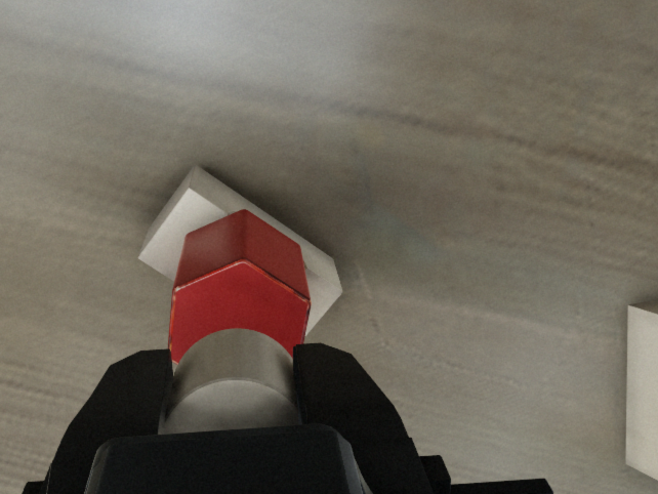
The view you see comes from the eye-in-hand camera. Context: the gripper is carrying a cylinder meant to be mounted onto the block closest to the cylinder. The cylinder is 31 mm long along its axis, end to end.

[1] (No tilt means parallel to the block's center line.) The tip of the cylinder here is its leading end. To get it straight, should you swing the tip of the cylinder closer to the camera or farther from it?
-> closer
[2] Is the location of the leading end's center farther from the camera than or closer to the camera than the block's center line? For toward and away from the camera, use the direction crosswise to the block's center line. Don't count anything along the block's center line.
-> closer
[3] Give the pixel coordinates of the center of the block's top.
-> (238, 331)
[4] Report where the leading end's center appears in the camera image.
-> (236, 389)
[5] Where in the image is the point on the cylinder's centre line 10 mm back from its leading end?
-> (236, 407)
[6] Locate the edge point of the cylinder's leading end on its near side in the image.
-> (238, 327)
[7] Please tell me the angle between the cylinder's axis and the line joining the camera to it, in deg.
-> 22
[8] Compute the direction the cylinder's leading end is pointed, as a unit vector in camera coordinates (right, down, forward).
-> [-0.03, -0.13, 0.99]
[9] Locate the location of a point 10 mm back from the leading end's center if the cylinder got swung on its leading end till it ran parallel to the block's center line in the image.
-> (236, 416)
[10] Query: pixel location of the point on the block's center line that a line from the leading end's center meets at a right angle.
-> (236, 400)
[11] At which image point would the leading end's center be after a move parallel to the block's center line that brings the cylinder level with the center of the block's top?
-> (238, 321)
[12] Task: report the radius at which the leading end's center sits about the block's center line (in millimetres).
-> 3
